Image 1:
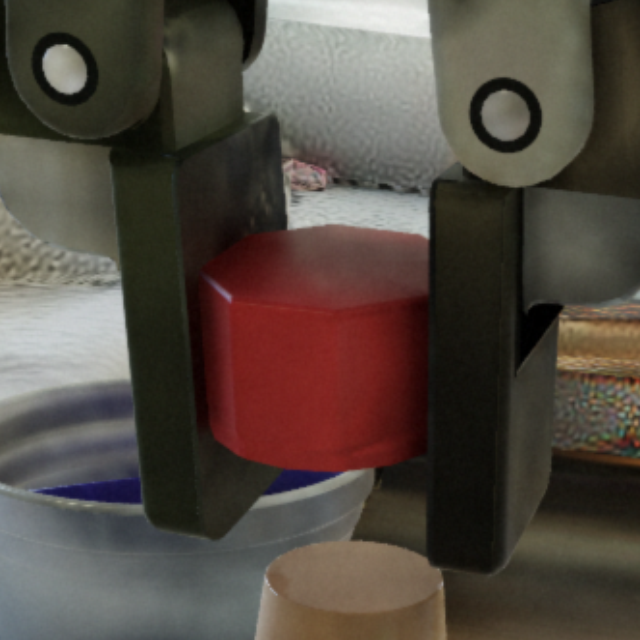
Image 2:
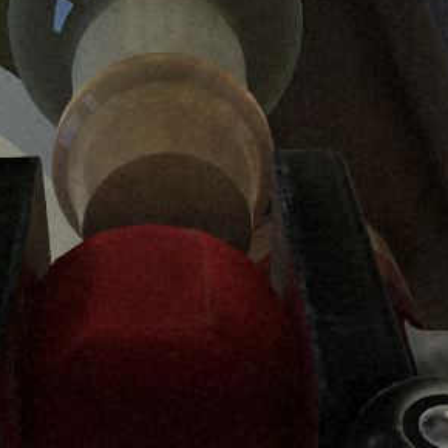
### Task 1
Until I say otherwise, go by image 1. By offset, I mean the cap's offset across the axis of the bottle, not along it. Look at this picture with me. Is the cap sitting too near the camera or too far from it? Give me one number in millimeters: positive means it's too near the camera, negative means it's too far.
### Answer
+1.8 mm
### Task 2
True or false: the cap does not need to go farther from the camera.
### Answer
False
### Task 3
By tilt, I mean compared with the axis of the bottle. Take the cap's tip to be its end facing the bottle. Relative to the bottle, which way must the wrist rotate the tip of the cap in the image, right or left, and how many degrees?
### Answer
Left, 4 degrees
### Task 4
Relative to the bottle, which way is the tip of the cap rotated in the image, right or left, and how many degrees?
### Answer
Right, 4 degrees
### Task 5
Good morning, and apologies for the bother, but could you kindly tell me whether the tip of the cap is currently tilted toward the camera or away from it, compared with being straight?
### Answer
Away
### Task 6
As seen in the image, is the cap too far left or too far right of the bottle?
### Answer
Too far left
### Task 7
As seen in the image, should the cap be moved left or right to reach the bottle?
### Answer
Right
